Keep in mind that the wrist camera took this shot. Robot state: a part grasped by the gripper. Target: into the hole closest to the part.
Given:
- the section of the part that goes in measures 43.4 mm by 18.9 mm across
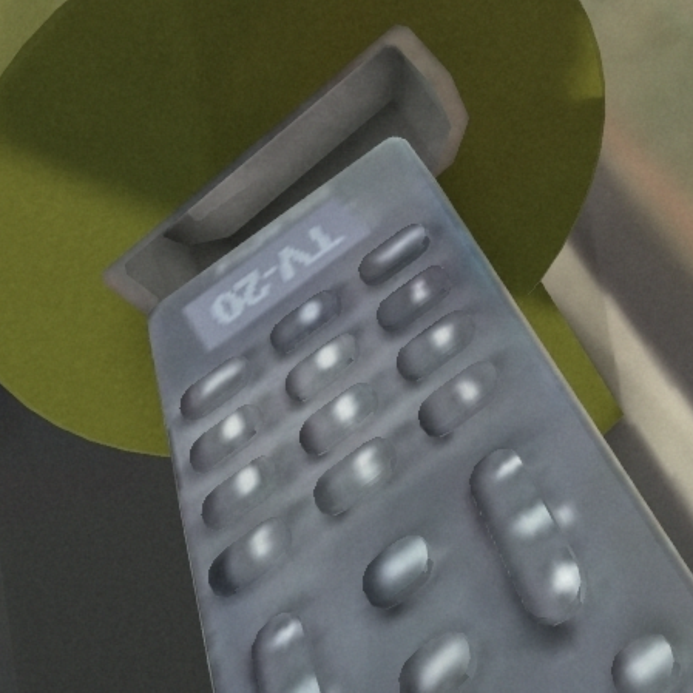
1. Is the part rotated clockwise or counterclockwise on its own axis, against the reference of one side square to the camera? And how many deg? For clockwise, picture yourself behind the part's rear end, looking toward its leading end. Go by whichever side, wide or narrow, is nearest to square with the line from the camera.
counterclockwise, 15 degrees
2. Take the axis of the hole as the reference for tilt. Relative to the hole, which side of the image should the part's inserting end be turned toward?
Left
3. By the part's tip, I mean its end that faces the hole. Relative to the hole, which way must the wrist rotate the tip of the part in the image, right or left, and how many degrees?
Left, 2 degrees
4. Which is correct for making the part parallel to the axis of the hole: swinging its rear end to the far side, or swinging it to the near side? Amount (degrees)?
far side, 10 degrees
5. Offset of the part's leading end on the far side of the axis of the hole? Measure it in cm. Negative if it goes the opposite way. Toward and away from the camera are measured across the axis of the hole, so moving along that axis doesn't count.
0.74
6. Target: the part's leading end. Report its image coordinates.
(307, 265)
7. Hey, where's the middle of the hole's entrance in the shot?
(304, 198)
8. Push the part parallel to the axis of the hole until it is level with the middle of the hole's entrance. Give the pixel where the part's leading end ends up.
(298, 245)
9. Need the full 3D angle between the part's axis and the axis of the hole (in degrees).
10 degrees
